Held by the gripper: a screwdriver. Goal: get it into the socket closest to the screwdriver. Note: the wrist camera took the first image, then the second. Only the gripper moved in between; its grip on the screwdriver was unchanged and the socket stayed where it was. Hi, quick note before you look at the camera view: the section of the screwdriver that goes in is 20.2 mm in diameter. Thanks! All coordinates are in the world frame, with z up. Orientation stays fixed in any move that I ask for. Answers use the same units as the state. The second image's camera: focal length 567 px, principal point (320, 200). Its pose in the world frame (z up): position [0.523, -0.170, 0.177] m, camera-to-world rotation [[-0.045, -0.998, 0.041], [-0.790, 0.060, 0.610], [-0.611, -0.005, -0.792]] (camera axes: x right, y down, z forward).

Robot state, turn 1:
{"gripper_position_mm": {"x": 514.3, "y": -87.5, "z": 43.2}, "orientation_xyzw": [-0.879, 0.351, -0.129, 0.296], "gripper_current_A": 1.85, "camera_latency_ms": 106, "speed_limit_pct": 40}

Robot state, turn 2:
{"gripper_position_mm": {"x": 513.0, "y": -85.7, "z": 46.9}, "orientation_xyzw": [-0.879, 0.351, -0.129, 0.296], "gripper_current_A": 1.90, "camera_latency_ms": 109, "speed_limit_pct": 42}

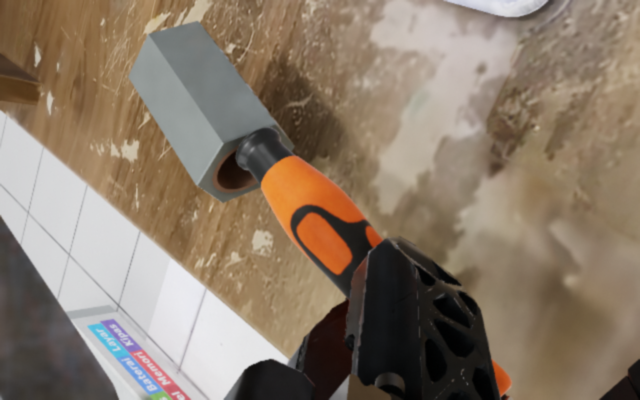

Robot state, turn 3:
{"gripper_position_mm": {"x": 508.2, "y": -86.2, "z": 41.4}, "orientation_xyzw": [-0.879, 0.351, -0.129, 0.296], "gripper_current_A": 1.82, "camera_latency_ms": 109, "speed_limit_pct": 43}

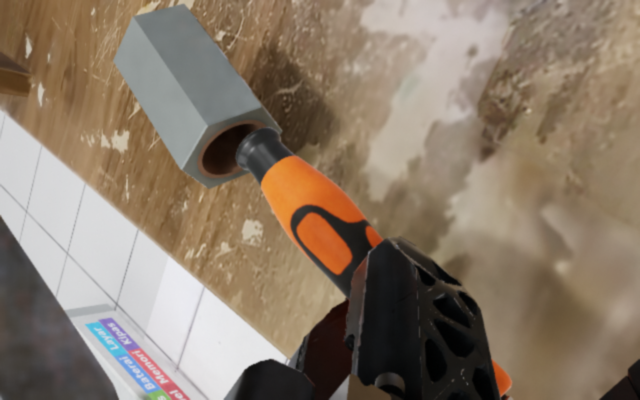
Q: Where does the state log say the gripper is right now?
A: {"x": 508.2, "y": -86.2, "z": 41.4}
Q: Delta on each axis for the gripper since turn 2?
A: {"x": -4.8, "y": -0.5, "z": -5.5}
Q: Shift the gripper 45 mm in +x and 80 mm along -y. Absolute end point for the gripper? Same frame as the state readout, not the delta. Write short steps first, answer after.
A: Now at {"x": 508.2, "y": -86.2, "z": 41.4}
Move by {"x": 45.0, "y": -80.0, "z": 0.0}
x: 508.2 + 45.0 = 553.2
y: -86.2 - 80.0 = -166.2
z: 41.4 + 0.0 = 41.4
Answer: {"x": 553.2, "y": -166.2, "z": 41.4}
